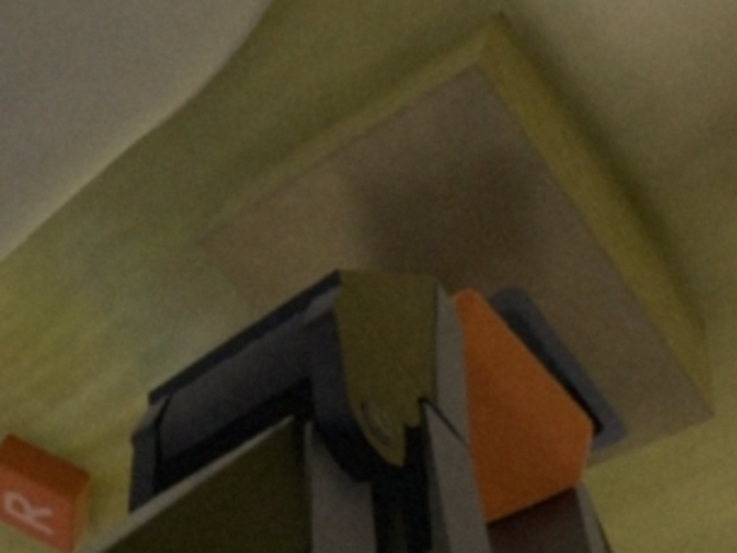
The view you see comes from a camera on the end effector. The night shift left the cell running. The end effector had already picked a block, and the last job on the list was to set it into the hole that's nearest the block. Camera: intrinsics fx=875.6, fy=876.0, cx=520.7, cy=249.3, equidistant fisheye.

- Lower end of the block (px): (464, 395)
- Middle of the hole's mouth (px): (487, 404)
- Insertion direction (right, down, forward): [0.10, -0.50, 0.86]
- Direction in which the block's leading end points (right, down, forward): [0.20, -0.47, 0.86]
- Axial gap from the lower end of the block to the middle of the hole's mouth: 20.2 mm
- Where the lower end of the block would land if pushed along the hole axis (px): (481, 323)
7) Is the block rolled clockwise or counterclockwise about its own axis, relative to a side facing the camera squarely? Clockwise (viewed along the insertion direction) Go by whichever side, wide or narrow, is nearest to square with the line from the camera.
Clockwise
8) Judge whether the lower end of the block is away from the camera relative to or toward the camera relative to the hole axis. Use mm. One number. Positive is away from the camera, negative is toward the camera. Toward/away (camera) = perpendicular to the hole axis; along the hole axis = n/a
-18.3
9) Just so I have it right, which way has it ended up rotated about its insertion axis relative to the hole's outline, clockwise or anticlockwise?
Anticlockwise
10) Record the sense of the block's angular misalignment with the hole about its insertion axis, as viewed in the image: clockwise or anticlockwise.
anticlockwise
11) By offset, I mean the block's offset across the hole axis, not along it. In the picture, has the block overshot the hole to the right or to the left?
It has overshot to the left.
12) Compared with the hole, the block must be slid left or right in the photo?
Right
